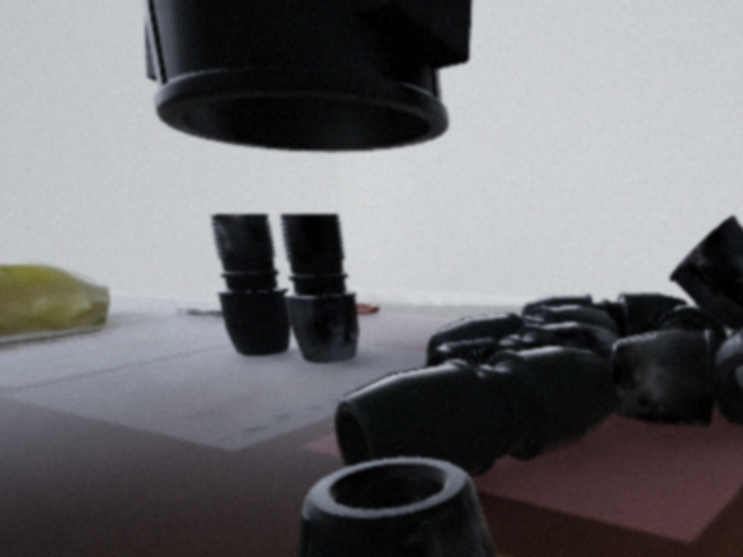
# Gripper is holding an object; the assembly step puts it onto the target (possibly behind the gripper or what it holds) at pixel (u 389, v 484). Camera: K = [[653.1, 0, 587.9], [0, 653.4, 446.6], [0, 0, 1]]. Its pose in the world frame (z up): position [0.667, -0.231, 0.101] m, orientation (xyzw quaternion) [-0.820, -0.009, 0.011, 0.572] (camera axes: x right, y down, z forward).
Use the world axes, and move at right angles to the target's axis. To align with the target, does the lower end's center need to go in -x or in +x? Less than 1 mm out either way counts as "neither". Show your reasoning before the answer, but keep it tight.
Move right ≈ 5.4 mm, along [0.93, 0.36, 0.00]
Move away from the camera ≈ -0.7 mm, along [-0.36, 0.93, 0.00]
x: 5.4 × 0.93 + -0.7 × -0.36 = 5.3 mm
Final answer: +x
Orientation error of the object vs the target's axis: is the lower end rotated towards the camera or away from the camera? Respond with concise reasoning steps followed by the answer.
If it were straight, the object would be seen about 96° from end-on
It's seen about 102° from end-on
Its top leans 102 - 96 = 6° away from the camera, so its lower end points towards the camera
Final answer: Towards
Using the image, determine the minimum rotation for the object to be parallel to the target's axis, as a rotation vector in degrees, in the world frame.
[6, 2, 0]
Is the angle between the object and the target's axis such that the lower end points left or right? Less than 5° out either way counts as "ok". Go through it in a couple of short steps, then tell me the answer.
Lower end at (314, 127)
10 mm back along its center line: (305, 63)
If it were straight, that would be at (305, 62)
The difference has a component of 0.0 px left
At about 6.32 px/mm, that's 0.0 / 6.32 = 0.0 mm
Its top leans asin(0.0 / 10) = 0° that way
Final answer: ok
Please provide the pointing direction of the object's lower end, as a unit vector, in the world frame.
[0.04, -0.10, -0.99]
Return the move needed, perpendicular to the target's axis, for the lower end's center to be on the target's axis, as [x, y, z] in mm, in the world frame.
[5.3, 1.3, 0.0]
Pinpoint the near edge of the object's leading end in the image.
(305, 90)
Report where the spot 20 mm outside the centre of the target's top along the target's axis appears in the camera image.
(378, 393)
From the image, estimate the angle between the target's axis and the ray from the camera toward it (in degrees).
68
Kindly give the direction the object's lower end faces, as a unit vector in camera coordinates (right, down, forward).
[0.04, 0.97, 0.25]
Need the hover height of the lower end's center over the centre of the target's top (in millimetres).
68.7
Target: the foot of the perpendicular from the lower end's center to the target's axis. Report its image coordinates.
(346, 127)
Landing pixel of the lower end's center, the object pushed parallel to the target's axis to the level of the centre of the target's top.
(363, 486)
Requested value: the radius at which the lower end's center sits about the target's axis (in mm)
5.4
